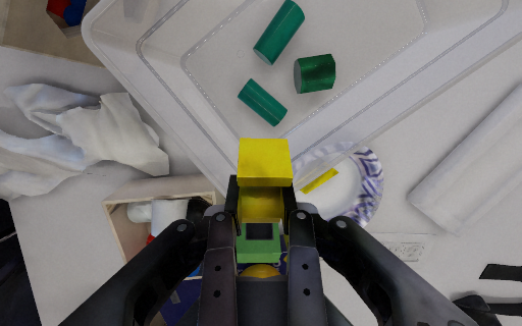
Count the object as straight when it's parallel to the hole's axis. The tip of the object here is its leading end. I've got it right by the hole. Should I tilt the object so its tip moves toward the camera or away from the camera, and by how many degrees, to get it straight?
Tip toward the camera, 3.8°
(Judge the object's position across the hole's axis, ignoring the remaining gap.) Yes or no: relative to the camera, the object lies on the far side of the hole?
No
